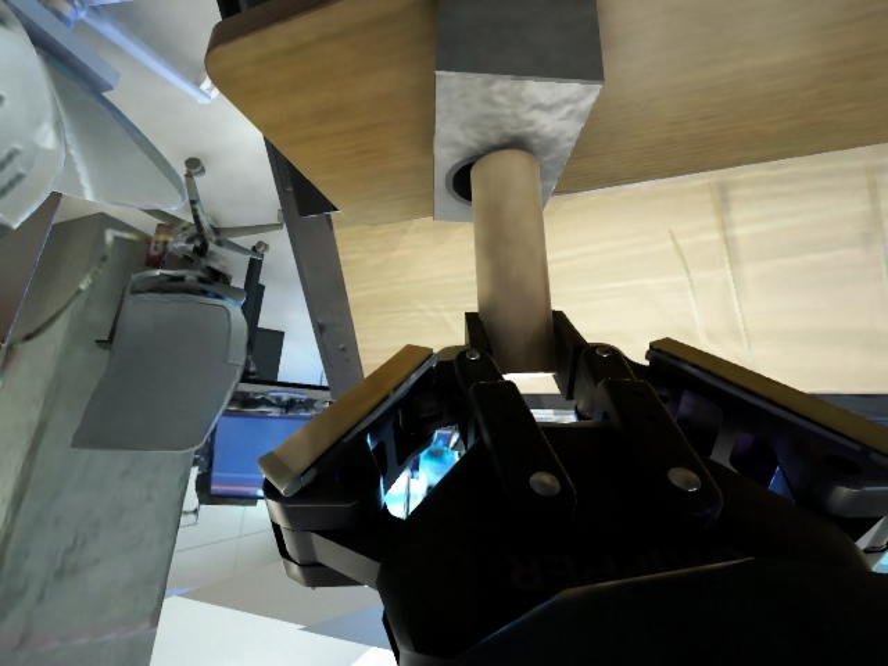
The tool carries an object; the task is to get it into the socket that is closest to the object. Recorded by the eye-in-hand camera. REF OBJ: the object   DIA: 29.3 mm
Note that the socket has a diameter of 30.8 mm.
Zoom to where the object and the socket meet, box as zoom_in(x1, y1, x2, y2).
zoom_in(230, 30, 680, 480)
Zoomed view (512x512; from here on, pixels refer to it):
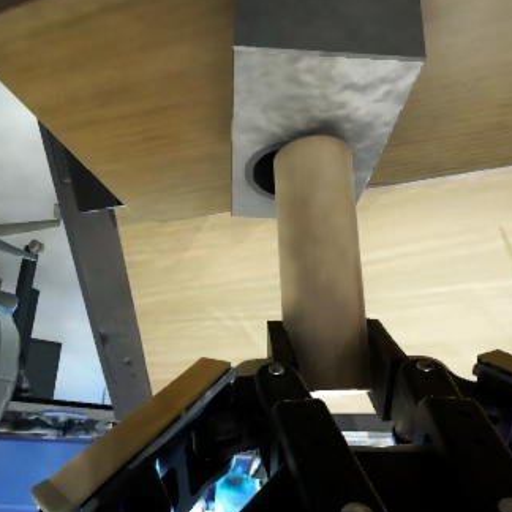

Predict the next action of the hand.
Tilt the object's back end 3 degrees to the left and 7 degrees nearer to the camera, pivoting on its leading end. Shift the object 8.7 mm to the left and 12.4 mm further from the camera. Then guide it straight in.

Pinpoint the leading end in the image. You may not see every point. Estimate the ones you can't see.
(311, 158)

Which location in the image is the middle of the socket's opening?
(289, 174)

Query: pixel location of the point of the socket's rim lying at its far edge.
(290, 196)

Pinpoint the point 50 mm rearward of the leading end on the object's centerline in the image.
(320, 283)

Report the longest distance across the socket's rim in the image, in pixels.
75 px

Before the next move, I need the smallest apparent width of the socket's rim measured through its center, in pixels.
49 px

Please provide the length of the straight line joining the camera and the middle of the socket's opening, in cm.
19.8 cm

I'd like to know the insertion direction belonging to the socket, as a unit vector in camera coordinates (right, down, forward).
[0.04, -0.96, 0.29]

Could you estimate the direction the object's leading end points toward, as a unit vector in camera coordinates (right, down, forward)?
[-0.04, -0.98, 0.18]

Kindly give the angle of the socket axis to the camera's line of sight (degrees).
52 degrees

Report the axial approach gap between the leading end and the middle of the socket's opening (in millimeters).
3.1 mm

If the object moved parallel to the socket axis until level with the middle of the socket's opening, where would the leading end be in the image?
(311, 151)

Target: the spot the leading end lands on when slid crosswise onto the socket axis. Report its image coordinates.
(289, 180)

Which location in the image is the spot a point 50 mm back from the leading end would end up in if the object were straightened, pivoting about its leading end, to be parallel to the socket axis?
(312, 277)
